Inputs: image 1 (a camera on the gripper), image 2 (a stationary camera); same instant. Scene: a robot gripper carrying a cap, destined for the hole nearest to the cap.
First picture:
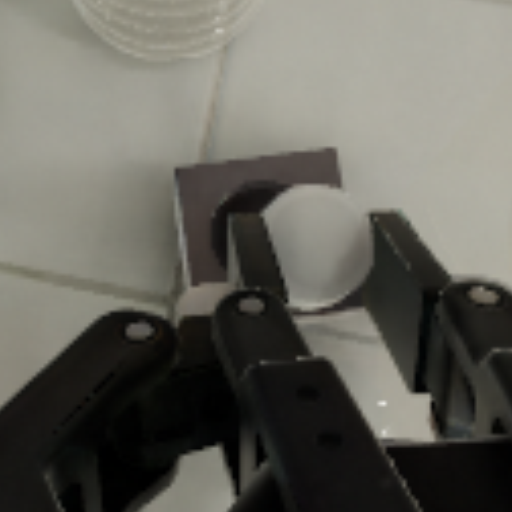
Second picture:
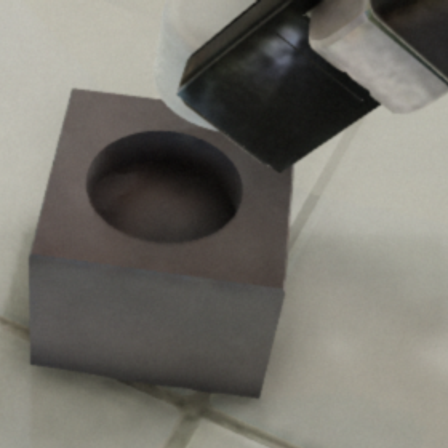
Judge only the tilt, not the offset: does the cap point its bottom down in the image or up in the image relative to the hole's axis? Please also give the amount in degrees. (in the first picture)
1 degree up

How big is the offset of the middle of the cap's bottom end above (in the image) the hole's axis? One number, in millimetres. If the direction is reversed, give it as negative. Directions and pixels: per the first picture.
-8.1
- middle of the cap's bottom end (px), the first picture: (305, 251)
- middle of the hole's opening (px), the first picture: (263, 232)
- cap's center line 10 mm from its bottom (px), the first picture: (314, 243)
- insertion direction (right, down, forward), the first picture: [-0.01, 0.22, 0.98]
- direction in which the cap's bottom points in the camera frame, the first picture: [-0.03, 0.20, 0.98]
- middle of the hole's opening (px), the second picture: (164, 184)
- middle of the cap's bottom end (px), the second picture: (232, 80)
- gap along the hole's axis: 19.9 mm
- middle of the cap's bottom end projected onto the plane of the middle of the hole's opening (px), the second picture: (218, 168)
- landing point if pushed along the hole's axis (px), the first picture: (291, 265)

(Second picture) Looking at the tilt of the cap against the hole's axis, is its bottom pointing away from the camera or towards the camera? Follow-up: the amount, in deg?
1 degree towards
